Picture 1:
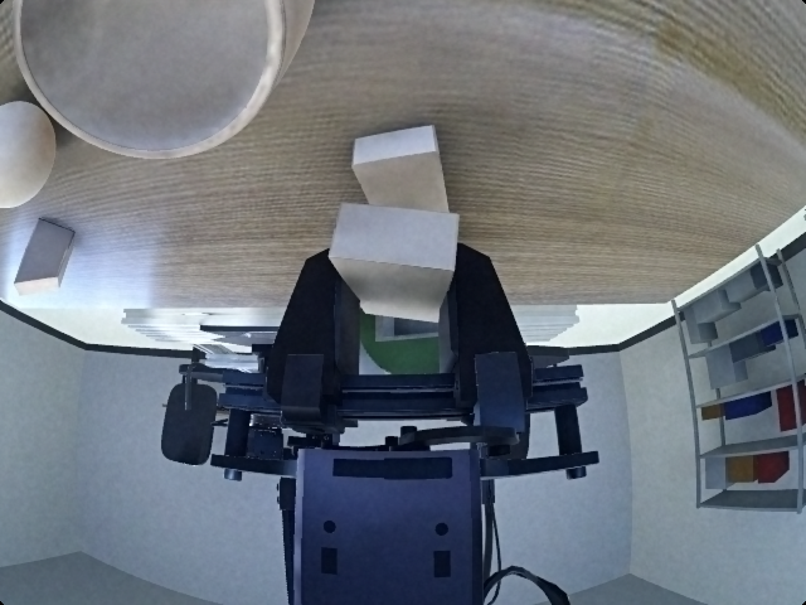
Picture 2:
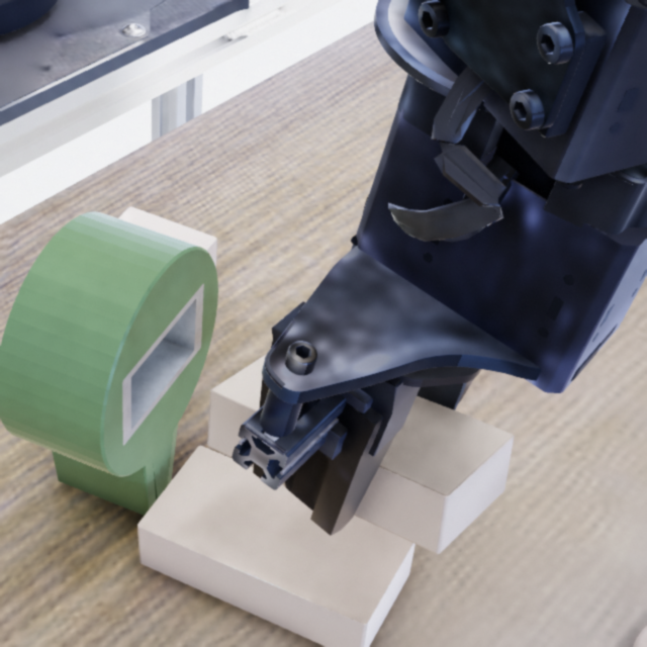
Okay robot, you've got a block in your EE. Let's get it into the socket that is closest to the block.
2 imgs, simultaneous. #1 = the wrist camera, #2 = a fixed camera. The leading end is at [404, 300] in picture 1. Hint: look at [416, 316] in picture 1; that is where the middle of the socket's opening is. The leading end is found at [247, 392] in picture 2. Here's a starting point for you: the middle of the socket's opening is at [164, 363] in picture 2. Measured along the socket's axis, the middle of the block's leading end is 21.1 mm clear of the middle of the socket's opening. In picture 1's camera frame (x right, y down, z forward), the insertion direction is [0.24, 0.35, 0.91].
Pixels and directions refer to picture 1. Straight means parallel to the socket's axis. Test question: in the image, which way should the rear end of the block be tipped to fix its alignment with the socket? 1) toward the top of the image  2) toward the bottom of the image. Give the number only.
1
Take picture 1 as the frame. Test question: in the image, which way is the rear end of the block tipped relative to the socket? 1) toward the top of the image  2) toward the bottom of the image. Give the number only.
2
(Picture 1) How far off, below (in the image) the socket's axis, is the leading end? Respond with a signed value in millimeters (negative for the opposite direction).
0.0
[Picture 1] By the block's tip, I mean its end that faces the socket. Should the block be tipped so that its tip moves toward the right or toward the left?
Its tip should move toward the right.
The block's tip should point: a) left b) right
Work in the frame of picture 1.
b
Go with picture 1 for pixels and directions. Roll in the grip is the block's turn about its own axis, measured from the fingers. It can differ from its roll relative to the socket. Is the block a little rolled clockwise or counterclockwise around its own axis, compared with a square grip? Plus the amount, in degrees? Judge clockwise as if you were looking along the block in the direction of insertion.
clockwise, 9°
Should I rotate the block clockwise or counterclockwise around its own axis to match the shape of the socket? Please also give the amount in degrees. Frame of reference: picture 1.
counterclockwise, 10°
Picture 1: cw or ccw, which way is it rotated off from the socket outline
cw
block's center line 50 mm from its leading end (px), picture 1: [396, 250]
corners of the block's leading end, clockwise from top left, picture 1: [371, 278], [443, 286], [439, 322], [365, 313]
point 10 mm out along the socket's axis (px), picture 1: [411, 309]
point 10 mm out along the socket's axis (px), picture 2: [202, 377]
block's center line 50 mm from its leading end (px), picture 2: [436, 475]
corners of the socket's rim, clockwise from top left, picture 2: [196, 298], [194, 350], [131, 430], [131, 377]
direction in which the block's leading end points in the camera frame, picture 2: [-0.83, -0.33, 0.46]
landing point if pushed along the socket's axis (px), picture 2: [165, 361]
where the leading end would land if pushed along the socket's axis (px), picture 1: [415, 316]
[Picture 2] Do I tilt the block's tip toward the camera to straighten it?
Yes.
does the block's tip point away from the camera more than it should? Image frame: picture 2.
yes
